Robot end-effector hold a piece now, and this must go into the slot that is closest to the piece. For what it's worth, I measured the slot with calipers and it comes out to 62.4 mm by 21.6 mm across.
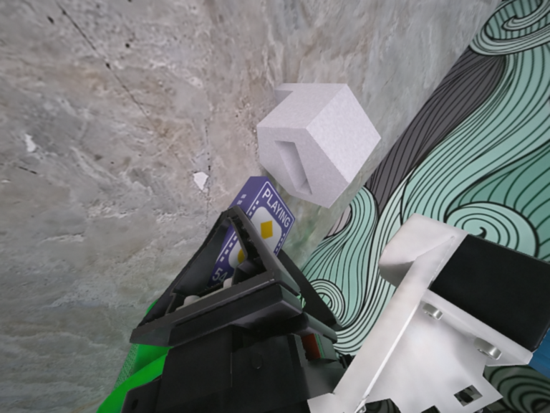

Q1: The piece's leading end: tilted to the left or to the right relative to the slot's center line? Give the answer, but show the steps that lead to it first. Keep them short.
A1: Leading end at [274, 198]
50 mm back along its center line: [247, 246]
If it were straight, that would be at [239, 241]
The difference has a component of 9.3 px to the right
At about 1.2 px/mm, that's 9.3 / 1.2 = 7.8 mm
Its back end leans asin(7.8 / 50) = 9° that way, so its leading end points to the left
=> left
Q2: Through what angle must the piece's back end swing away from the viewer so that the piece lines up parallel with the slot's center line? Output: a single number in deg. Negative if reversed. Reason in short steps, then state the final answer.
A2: If it were straight, the piece would be seen about 70° from end-on
It's seen about 63° from end-on
Its back end leans 70 - 63 = 7° toward the viewer, so its leading end points away from the viewer
=> 7
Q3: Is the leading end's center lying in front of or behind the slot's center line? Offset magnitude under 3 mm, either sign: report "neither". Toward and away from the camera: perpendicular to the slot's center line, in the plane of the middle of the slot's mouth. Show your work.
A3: Leading end at [274, 198], slot at [295, 171]
Gap along the axis ≈ 27.5 mm
Pushed straight in, it lands at [291, 178]
Its miss has a component of 8.2 px away from the viewer
Scale that way ≈ 0.53 px/mm
Offset = 8.2 / 0.53 = 15.5 mm
=> behind
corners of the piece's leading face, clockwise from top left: [250, 175], [267, 175], [296, 218], [280, 216]
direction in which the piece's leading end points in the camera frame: [0.44, -0.79, 0.43]
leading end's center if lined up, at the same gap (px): [277, 192]
